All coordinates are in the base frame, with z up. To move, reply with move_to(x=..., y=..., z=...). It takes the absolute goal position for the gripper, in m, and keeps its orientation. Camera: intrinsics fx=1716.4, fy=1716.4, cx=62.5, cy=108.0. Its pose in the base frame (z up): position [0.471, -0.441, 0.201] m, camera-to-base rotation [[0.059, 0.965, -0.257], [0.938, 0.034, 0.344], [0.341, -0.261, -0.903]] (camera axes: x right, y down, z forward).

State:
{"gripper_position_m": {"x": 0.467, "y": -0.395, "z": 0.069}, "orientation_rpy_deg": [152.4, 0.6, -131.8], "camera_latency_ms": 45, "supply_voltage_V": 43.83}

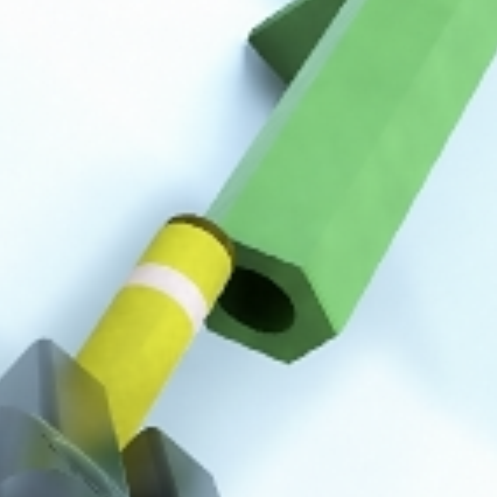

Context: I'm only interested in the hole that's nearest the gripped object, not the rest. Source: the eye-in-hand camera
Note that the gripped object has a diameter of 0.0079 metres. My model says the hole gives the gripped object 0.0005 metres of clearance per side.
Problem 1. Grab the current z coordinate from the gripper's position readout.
0.069 m
